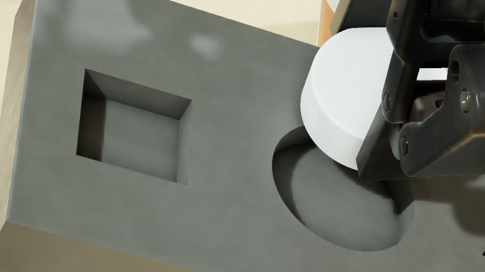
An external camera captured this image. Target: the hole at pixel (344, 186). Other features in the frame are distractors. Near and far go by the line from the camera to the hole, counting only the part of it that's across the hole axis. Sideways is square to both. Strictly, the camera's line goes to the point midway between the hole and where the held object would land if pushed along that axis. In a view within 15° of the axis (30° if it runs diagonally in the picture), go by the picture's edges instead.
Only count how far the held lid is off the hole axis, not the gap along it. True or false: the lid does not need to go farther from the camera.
True
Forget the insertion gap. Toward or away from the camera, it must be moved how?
Toward the camera
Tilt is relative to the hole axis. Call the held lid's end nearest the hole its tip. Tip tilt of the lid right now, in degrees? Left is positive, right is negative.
-8°
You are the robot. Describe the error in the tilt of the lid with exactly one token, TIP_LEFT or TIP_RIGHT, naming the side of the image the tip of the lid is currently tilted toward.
TIP_RIGHT
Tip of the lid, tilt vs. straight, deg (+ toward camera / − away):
-14°
